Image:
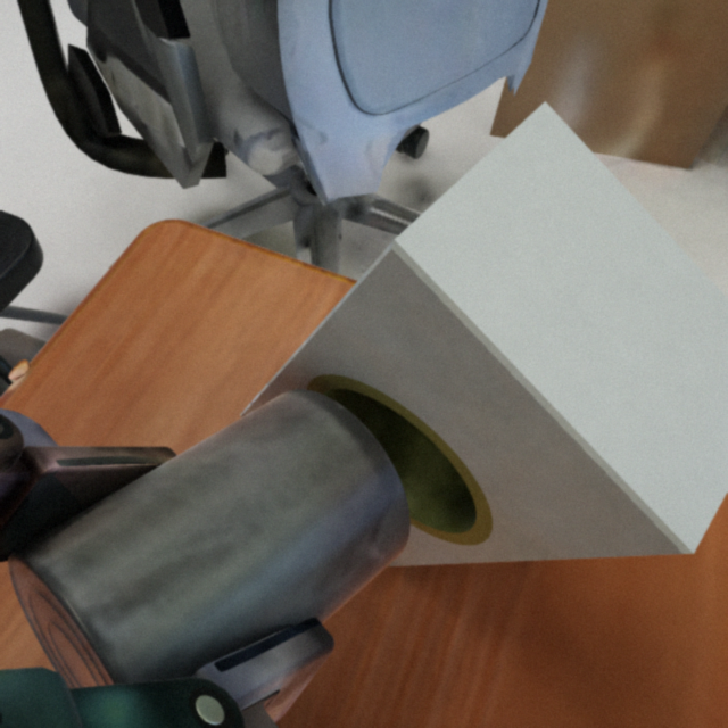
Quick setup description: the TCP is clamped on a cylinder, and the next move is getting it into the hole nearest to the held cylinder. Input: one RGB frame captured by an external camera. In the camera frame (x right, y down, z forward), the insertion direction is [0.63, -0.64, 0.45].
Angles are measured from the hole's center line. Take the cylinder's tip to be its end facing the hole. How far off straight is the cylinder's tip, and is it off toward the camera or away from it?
15°, away from the camera
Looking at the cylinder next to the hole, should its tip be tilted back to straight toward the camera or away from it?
Its tip should be tilted back toward the camera.
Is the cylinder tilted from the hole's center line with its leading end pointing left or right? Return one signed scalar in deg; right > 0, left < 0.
10
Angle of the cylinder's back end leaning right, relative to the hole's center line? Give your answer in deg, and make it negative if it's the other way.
-10
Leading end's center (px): [333, 478]
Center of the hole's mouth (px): [392, 463]
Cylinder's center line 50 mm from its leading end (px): [136, 621]
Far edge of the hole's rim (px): [369, 486]
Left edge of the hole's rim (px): [320, 397]
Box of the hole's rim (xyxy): [318, 388, 475, 533]
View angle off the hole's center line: 68°
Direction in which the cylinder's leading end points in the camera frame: [0.67, -0.40, 0.63]
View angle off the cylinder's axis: 58°
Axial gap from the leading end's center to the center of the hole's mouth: 11.5 mm
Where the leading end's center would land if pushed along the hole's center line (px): [365, 442]
